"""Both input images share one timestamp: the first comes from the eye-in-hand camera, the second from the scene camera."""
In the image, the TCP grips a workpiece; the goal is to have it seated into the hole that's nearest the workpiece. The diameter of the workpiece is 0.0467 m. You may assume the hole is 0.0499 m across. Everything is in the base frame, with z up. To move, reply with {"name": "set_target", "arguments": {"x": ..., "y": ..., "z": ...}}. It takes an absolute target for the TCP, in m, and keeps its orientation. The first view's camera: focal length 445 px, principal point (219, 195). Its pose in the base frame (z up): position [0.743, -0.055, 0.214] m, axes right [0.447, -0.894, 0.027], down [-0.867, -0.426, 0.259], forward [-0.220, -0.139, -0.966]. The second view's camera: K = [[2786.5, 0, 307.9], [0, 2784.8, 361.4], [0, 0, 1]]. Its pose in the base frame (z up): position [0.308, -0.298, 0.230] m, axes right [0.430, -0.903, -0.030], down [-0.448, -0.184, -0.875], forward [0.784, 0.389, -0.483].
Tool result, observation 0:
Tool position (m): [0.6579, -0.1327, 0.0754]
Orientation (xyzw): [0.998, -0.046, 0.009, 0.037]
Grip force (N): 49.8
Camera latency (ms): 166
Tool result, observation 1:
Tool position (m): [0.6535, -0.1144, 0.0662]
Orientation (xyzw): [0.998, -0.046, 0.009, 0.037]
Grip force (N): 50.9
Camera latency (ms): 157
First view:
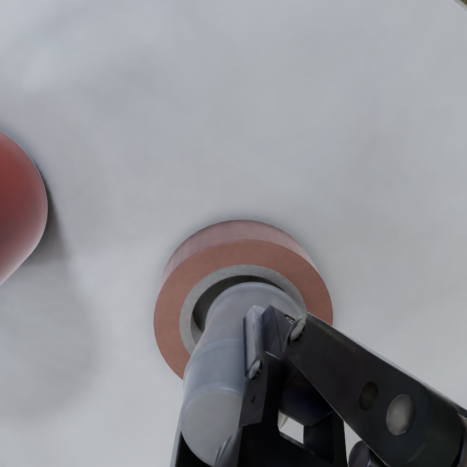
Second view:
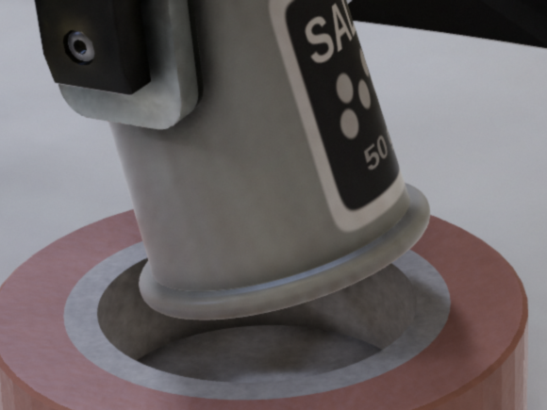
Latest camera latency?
157 ms

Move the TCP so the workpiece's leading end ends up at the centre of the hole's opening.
{"name": "set_target", "arguments": {"x": 0.6504, "y": -0.1102, "z": 0.0592}}

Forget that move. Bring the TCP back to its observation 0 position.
{"name": "set_target", "arguments": {"x": 0.6579, "y": -0.1327, "z": 0.0754}}
